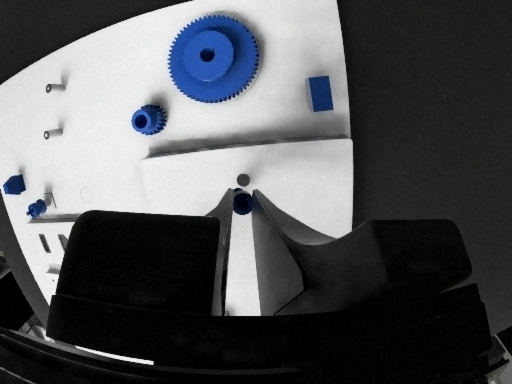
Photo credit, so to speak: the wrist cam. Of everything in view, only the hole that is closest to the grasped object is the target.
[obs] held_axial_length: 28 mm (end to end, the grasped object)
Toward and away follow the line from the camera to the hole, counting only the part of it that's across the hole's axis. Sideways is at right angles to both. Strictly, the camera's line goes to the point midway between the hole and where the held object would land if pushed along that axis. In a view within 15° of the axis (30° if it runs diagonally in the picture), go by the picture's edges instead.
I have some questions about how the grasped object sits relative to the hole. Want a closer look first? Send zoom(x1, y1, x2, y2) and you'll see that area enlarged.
zoom(180, 150, 280, 250)
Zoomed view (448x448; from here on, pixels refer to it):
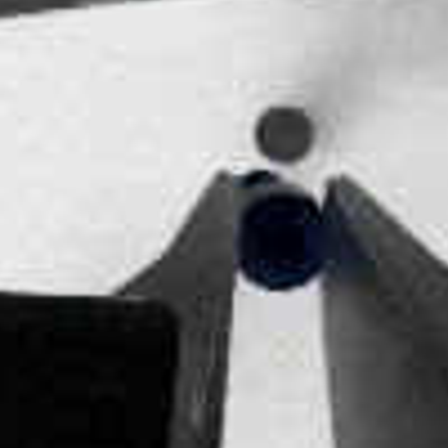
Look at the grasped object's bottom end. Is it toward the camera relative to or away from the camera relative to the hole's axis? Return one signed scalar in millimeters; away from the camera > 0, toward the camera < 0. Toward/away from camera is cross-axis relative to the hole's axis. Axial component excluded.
+7.9
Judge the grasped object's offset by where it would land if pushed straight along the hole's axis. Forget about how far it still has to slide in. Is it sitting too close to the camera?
No
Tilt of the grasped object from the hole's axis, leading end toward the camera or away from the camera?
Away
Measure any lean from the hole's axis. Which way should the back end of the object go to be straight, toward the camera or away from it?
Away from the camera, by 11°.
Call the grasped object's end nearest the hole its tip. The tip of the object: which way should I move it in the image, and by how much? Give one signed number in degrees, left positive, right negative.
-10°
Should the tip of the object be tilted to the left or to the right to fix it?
The tip should be tilted to the right.
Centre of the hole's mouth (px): (284, 134)
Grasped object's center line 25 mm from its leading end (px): (279, 237)
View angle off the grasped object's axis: 13 degrees
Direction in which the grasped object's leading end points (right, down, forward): [-0.17, -0.20, 0.97]
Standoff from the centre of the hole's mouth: 7.4 mm
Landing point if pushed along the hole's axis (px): (265, 180)
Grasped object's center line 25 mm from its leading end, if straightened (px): (234, 260)
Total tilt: 15 degrees
